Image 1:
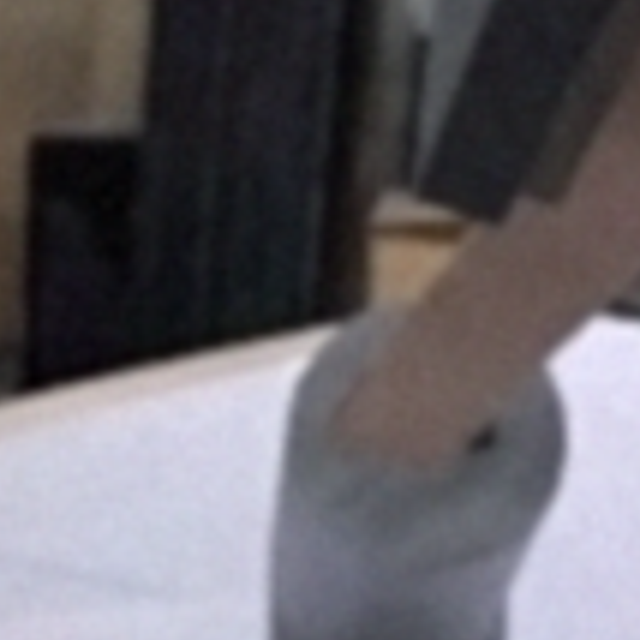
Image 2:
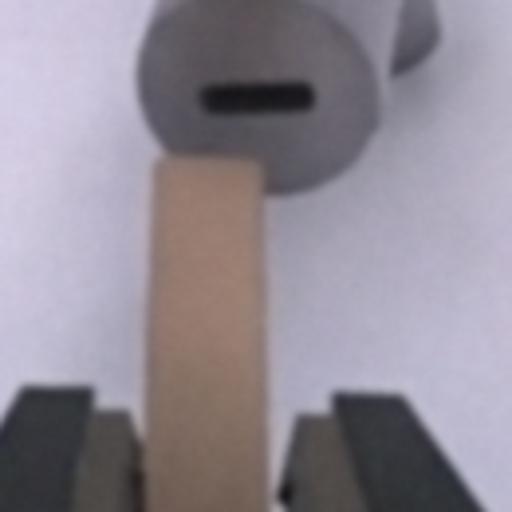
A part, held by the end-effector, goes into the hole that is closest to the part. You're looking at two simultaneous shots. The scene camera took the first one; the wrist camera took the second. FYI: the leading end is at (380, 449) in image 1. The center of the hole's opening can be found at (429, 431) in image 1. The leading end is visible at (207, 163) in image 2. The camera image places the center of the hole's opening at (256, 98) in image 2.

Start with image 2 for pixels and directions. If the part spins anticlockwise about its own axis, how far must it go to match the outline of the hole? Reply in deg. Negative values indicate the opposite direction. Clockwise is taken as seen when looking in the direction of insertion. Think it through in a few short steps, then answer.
Across its leading end, its midline runs from (152, 160) to (262, 166)
Matched to the hole, that would run from (153, 170) to (262, 155)
So it's rolled about 13° clockwise
Answer: 13

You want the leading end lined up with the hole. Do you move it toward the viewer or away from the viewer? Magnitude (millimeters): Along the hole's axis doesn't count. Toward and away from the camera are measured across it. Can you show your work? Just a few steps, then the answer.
Image 2: leading end at (207, 163), hole at (256, 98)
Image 1: leading end at (380, 449), hole at (429, 431)
Let g be the gap along the axis, d the offset away from image 2's camera, and s the offset to the right in image 2
s ≈ -2.3 mm
In image 2 it looks 5.5 mm out along the axis: 0.6 g + 0.8 d + 0.01 s = 5.5
In image 1 it looks -2.0 mm out along the axis: 0.37 g - 0.92 d - 0.07 s = -2.0
Solving: g = 4.0 mm, d = 3.9 mm
Answer: 3.9 mm toward
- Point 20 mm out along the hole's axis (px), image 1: (470, 304)
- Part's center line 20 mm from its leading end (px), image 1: (474, 341)
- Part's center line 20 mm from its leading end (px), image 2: (206, 357)
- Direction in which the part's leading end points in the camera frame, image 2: [0.00, -0.83, 0.55]
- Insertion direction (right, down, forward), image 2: [0.17, -0.81, 0.57]
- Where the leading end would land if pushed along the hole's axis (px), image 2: (216, 130)
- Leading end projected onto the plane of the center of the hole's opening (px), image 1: (374, 471)

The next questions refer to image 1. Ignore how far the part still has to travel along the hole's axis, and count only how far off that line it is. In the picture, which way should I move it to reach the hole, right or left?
right

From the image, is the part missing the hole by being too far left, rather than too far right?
Yes

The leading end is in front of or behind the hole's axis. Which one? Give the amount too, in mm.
3.7 mm in front

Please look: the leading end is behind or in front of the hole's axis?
In front
